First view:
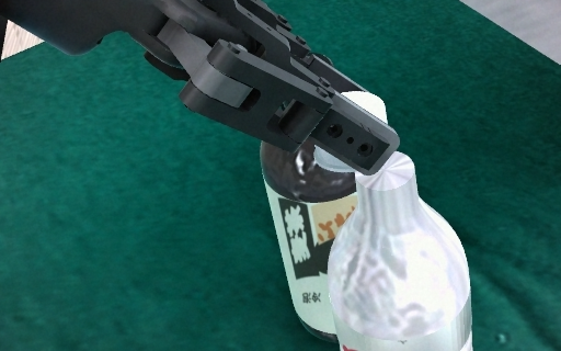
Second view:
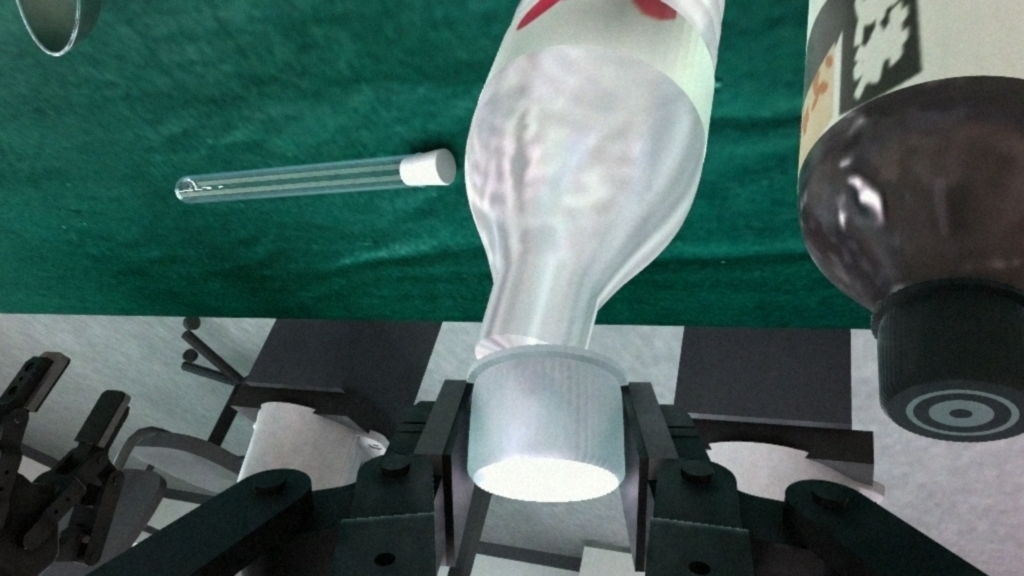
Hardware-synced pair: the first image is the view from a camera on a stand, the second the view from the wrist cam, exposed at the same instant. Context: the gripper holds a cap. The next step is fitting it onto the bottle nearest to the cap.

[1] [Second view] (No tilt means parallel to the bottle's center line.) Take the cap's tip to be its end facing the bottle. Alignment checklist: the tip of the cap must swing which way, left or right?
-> right
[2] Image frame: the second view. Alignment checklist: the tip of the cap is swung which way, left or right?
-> left
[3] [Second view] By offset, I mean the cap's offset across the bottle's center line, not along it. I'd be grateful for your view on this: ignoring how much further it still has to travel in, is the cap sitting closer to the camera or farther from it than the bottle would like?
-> closer
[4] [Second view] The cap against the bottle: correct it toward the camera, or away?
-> away
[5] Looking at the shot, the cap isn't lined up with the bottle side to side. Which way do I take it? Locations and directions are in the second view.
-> Left
